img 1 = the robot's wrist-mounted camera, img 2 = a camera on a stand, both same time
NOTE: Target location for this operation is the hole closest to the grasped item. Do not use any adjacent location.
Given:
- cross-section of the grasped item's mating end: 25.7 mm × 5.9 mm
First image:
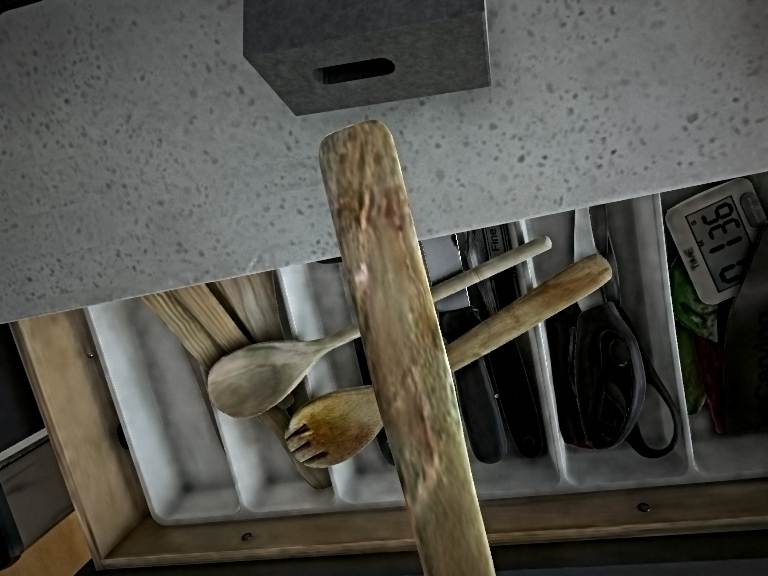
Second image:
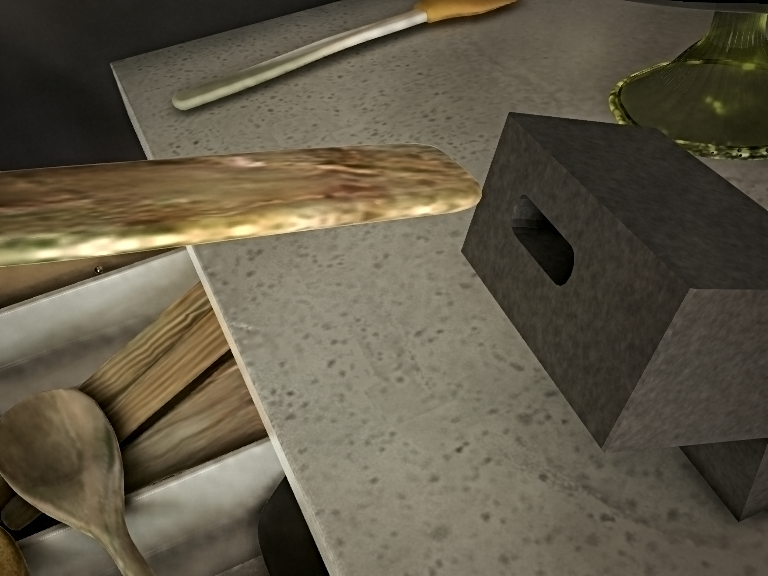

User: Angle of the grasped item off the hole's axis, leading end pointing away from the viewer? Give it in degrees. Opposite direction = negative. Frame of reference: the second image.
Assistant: 9
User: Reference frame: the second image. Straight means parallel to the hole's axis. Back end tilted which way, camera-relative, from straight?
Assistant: Toward the camera.
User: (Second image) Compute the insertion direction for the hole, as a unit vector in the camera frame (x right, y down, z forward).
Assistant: [0.92, 0.01, 0.39]
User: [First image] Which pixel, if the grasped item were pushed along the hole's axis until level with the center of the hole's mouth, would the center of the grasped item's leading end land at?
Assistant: [347, 39]
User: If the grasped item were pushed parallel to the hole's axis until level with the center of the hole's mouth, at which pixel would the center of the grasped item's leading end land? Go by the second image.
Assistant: [575, 181]
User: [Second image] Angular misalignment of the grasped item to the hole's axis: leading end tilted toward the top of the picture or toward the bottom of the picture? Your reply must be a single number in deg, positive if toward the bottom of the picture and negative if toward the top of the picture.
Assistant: -9
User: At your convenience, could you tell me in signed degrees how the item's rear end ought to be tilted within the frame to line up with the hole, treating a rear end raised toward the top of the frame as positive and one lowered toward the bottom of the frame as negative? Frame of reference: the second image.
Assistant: +9°
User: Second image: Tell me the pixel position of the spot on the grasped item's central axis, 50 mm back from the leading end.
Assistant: [253, 195]
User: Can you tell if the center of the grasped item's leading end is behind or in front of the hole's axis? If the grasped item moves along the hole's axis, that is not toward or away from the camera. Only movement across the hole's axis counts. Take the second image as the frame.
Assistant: in front
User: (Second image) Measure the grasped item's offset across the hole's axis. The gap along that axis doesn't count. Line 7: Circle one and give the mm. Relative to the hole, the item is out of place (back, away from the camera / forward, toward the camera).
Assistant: Forward, toward the camera, 12.4 mm
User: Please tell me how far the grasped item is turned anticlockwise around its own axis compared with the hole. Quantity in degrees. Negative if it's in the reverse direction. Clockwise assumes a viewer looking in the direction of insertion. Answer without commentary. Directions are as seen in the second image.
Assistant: -1
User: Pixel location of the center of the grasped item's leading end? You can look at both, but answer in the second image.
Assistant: [461, 173]
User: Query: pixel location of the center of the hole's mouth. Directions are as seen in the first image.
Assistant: [353, 71]
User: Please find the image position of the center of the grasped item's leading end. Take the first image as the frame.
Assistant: [349, 126]
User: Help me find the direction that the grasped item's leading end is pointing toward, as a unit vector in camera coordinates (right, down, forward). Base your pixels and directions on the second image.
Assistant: [0.85, -0.16, 0.50]
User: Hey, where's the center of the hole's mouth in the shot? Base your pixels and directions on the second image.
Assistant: [540, 239]
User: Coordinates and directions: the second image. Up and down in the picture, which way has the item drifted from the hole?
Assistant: Up
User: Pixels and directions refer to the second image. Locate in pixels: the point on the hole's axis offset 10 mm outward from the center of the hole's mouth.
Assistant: [507, 238]
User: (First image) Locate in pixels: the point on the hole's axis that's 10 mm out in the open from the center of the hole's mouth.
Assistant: [353, 96]
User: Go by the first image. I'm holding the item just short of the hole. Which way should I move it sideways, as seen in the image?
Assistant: Right.
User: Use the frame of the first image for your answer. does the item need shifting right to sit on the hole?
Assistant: yes
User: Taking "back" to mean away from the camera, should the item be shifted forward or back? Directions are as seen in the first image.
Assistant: back
